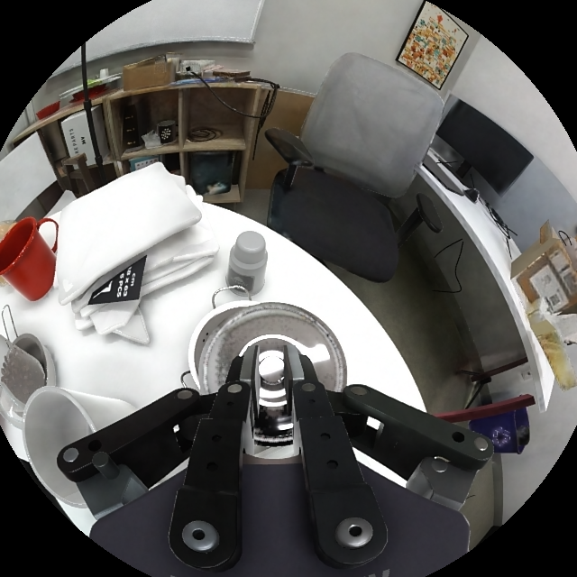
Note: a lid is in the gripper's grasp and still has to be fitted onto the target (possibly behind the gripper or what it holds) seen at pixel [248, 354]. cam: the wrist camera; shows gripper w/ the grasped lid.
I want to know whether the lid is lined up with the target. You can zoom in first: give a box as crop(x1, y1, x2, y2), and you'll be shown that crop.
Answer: crop(70, 250, 390, 570)
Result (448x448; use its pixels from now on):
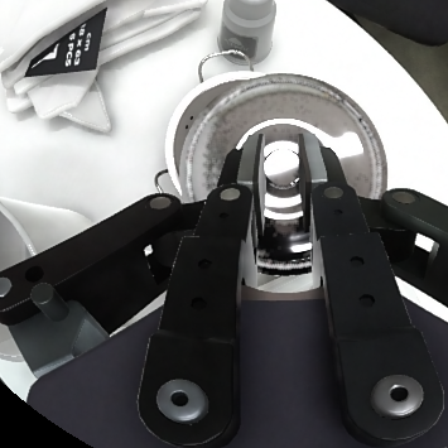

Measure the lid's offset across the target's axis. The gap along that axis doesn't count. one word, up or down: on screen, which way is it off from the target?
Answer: down

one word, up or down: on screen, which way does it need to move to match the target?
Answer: up

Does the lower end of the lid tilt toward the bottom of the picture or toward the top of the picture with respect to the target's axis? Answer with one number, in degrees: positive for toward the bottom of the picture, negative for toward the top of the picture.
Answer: -4

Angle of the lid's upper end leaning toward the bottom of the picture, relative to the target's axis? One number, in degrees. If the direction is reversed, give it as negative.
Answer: +4

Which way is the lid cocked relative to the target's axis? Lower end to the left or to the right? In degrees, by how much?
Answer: Right, 10°

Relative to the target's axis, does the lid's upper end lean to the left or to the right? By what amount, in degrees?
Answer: Left, 10°

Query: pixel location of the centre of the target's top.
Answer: [249, 146]

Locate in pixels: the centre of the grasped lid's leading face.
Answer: [283, 171]

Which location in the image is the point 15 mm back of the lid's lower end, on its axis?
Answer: [283, 168]

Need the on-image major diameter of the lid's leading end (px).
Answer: 207 px

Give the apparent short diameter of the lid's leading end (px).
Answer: 200 px

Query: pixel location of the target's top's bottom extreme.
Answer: [245, 231]

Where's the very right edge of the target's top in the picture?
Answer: [330, 151]

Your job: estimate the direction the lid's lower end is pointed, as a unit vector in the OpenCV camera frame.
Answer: [-0.06, 0.45, 0.89]

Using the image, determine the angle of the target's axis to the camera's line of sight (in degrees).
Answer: 14°

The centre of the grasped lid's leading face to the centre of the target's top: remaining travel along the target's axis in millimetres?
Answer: Unclear when looking along the axis: probably 37 to 57 mm. A side view would help.

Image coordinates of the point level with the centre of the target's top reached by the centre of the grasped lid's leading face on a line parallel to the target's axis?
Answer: [270, 182]
